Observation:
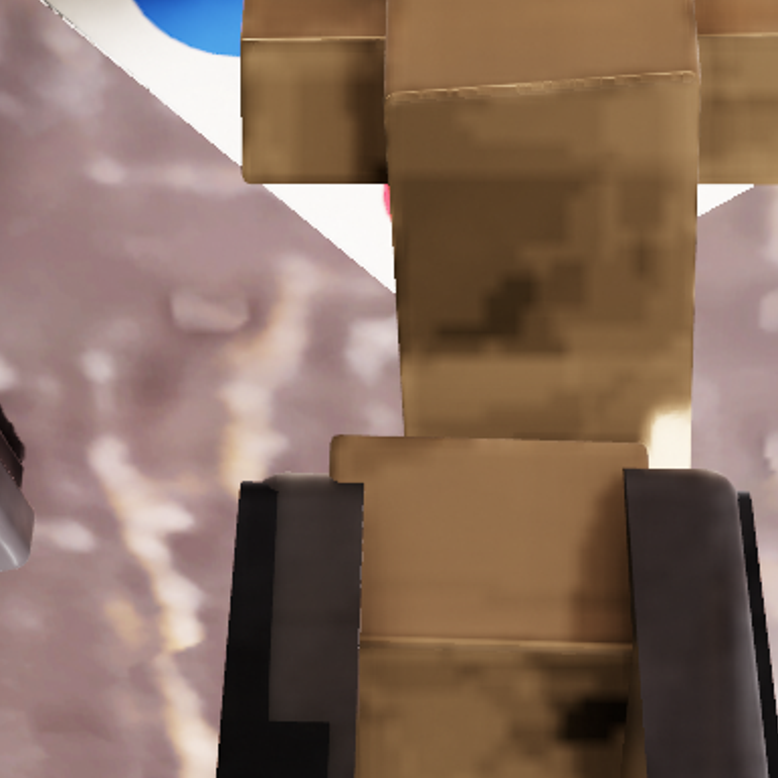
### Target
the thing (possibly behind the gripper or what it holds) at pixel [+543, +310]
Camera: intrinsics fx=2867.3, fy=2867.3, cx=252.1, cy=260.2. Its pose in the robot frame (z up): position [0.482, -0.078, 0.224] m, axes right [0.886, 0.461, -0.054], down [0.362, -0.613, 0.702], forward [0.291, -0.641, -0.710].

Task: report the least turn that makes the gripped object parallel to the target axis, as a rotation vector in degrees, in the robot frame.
[0, -1, 0]
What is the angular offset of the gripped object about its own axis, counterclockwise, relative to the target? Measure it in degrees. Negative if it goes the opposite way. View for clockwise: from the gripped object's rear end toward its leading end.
0.0
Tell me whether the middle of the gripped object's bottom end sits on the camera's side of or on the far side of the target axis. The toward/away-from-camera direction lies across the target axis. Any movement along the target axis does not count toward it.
Far side
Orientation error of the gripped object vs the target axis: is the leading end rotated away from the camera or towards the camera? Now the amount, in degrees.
Towards, 0.3 deg
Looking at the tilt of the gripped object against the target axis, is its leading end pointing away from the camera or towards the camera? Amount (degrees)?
Towards, 0.3 deg
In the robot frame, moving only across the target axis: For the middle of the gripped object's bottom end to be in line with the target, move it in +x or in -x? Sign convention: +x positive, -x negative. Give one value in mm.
0
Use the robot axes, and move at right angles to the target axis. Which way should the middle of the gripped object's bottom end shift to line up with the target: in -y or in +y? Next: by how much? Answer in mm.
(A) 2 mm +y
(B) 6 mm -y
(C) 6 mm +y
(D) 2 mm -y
C
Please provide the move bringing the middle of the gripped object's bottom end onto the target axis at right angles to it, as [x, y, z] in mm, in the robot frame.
[-0.1, 6.2, 0.0]
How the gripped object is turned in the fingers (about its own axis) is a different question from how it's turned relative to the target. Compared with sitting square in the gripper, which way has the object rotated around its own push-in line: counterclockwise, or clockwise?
It has rotated counterclockwise, by 3.2 degrees.
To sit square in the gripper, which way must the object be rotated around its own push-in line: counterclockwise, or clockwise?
It must be rotated clockwise, by 3.2 degrees.
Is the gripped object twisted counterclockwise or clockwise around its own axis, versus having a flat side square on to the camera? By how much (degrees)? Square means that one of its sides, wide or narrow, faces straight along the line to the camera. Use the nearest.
Counterclockwise, 1.0 deg
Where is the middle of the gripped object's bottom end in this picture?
(493, 543)
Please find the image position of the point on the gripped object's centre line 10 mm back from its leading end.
(495, 682)
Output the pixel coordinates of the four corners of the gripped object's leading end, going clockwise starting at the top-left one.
(329, 431), (646, 424), (643, 647), (352, 652)
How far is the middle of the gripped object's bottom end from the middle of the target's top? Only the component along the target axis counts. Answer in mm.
14 mm
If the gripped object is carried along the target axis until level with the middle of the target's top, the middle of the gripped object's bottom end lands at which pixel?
(491, 372)
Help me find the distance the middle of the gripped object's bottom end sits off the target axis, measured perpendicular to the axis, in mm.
6 mm
